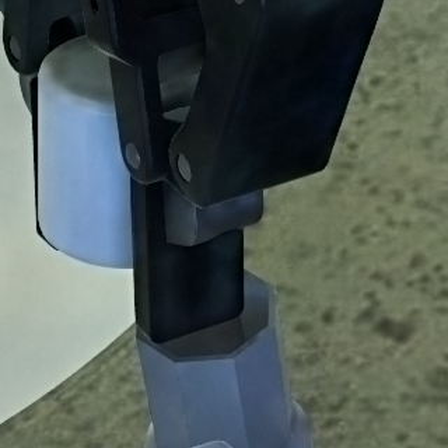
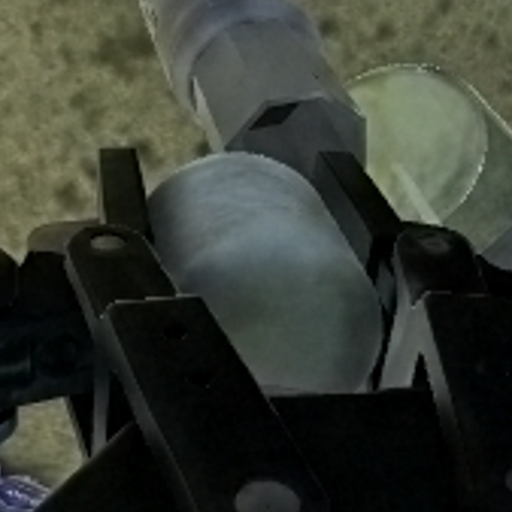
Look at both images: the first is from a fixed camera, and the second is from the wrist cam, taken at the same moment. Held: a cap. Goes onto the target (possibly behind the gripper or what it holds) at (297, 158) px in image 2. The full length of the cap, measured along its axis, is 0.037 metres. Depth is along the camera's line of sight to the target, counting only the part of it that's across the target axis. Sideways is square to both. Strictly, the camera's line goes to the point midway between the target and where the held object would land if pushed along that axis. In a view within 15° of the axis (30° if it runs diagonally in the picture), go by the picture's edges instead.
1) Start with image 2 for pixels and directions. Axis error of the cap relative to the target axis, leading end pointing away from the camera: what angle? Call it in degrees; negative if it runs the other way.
13.1

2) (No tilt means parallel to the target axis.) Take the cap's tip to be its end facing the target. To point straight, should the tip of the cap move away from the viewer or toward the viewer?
toward
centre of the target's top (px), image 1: (206, 312)
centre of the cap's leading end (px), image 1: (125, 227)
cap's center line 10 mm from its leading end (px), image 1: (125, 184)
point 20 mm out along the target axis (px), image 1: (193, 238)
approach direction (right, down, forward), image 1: [0.06, 0.74, 0.67]
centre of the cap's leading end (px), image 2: (230, 239)
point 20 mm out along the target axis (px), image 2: (329, 219)
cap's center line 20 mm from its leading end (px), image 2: (249, 293)
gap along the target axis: 15.7 mm
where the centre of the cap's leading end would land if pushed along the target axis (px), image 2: (212, 190)
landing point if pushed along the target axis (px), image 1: (136, 285)
